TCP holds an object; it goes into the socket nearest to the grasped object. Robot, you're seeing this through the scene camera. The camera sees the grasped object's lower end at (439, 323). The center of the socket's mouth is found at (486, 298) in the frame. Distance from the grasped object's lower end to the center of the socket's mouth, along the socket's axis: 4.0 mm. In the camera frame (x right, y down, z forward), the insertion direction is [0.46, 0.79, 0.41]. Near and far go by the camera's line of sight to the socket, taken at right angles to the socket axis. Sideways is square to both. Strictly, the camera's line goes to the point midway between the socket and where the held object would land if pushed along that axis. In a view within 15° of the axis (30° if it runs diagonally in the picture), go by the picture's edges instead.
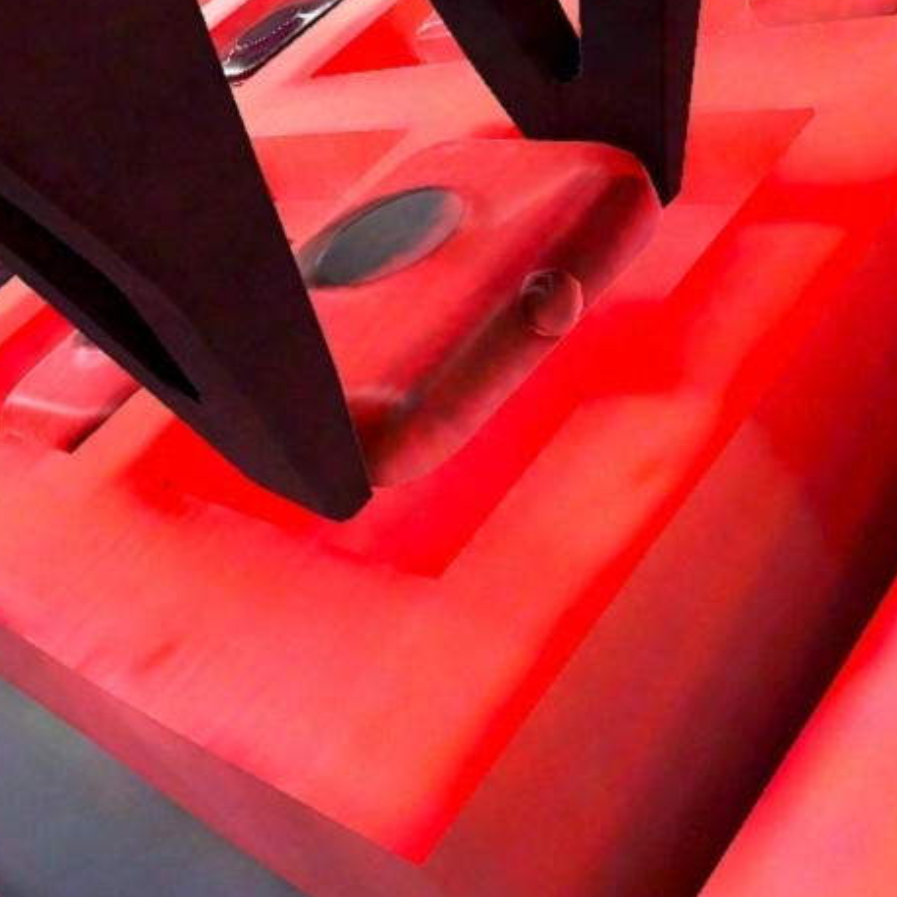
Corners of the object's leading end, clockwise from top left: (185, 439), (458, 190), (694, 207), (411, 514)
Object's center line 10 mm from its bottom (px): (393, 240)
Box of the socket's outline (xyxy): [156, 107, 823, 585]
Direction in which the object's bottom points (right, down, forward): [0.38, 0.82, 0.42]
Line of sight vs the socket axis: 62.8°
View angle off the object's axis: 61.5°
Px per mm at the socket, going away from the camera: 4.5
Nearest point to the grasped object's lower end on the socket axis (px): (467, 268)

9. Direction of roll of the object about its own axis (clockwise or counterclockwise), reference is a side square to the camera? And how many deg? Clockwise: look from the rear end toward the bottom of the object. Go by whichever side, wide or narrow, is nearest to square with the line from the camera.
30.5° counterclockwise

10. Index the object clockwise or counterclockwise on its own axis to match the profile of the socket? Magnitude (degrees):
1.0° clockwise

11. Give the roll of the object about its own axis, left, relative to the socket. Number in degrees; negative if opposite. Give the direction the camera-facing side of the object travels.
-1.0

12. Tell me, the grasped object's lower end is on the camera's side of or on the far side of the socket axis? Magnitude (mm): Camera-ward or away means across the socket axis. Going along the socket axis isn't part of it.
6.6 mm to the camera's side

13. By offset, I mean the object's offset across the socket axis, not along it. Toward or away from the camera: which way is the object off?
Toward the camera

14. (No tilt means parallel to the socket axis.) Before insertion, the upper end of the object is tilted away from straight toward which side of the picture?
Right

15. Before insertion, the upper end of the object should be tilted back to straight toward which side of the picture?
Left
